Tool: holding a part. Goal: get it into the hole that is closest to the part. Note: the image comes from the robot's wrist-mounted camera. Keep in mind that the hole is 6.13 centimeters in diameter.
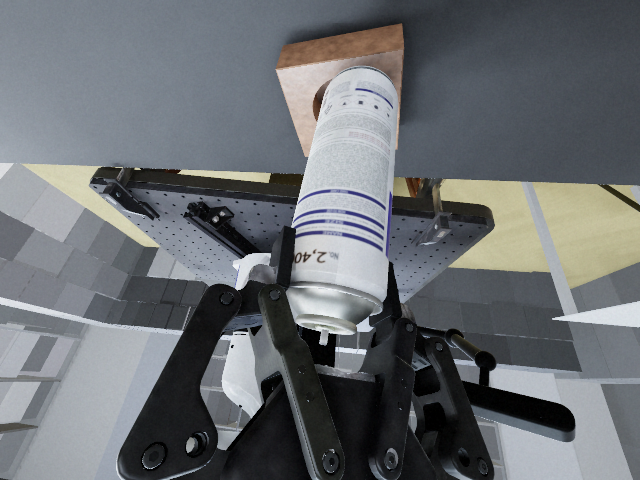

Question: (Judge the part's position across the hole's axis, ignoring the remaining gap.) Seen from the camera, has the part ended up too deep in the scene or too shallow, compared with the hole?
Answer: Too shallow

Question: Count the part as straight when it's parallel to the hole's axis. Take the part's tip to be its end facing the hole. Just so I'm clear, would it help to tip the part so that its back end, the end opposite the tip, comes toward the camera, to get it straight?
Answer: Yes

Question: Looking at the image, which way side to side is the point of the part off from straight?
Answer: Right

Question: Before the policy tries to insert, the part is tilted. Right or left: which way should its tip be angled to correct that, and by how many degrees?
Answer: Left, 4 degrees

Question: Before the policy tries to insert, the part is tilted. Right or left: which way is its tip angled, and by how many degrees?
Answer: Right, 4 degrees

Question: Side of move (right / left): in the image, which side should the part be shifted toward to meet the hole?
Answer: Left

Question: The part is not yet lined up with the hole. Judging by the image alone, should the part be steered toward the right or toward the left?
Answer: Toward the left

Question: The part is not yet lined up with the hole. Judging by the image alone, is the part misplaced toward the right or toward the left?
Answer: Toward the right
